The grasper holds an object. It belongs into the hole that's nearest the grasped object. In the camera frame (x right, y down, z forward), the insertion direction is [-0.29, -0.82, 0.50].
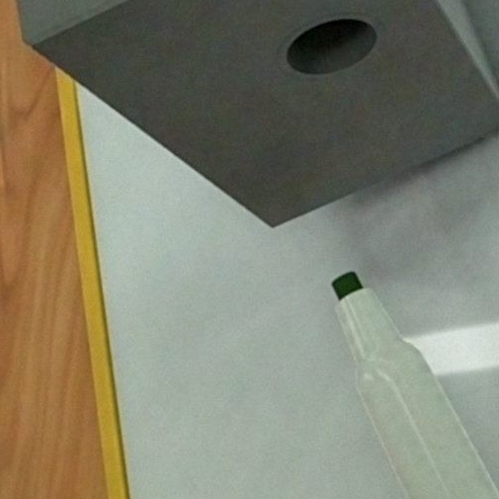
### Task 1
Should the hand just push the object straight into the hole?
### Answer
No. Swing the object's rear end 9.9 degrees left and 4.8 degrees toward the camera, pivoting on its leading end. Move the object 6.2 mm right and 3.8 mm toward the camera. Then guide it straight in.
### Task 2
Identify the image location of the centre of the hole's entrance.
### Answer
(331, 47)
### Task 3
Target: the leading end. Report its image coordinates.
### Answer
(343, 278)
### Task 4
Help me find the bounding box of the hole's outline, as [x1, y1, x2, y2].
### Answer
[286, 18, 376, 74]
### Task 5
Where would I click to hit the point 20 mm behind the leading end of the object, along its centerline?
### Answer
(430, 451)
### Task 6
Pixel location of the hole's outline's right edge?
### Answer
(376, 34)
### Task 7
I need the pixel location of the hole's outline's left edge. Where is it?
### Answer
(286, 61)
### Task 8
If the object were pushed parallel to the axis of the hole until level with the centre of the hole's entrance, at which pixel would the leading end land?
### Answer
(285, 79)
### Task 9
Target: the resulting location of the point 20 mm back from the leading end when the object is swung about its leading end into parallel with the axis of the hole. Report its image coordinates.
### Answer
(396, 462)
